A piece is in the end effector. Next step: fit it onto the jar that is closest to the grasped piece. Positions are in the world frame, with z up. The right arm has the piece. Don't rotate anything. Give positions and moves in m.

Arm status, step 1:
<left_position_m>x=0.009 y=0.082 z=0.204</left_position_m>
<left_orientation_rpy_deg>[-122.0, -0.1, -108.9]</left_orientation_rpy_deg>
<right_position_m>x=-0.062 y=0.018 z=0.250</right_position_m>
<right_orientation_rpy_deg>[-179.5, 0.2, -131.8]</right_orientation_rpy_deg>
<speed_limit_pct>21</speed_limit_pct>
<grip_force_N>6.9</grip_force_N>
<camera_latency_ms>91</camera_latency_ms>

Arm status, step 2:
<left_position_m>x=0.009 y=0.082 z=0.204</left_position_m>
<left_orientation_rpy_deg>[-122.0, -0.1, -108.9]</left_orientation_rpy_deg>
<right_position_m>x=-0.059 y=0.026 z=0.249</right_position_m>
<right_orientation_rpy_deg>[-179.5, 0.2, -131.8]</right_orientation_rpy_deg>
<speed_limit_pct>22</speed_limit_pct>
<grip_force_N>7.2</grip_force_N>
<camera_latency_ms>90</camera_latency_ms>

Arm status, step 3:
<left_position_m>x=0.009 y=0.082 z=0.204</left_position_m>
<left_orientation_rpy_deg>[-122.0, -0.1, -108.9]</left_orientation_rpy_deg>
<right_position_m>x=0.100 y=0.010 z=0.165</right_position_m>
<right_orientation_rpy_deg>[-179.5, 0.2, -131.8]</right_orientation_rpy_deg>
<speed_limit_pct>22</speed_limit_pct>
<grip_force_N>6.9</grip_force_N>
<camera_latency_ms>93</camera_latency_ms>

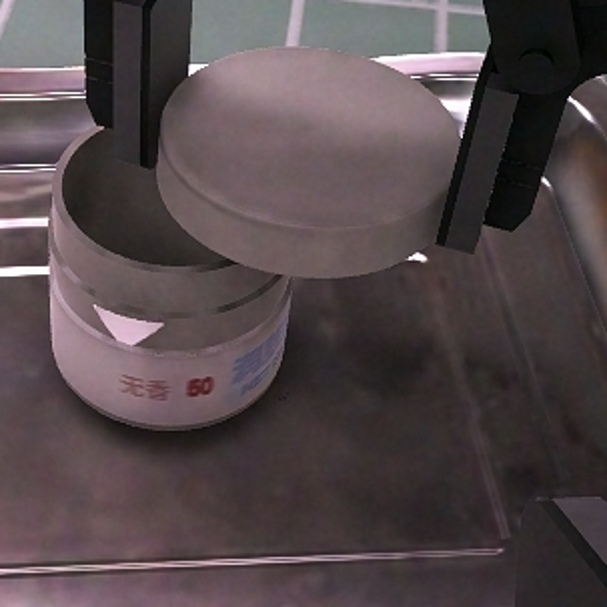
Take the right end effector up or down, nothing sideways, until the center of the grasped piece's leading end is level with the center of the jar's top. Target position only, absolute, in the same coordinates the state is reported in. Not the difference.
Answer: x=0.100 y=0.010 z=0.160
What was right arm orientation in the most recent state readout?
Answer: [-179.5, 0.2, -131.8]
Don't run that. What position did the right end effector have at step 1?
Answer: x=-0.062 y=0.018 z=0.250
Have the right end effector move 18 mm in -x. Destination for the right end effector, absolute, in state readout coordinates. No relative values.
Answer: x=0.082 y=0.010 z=0.165
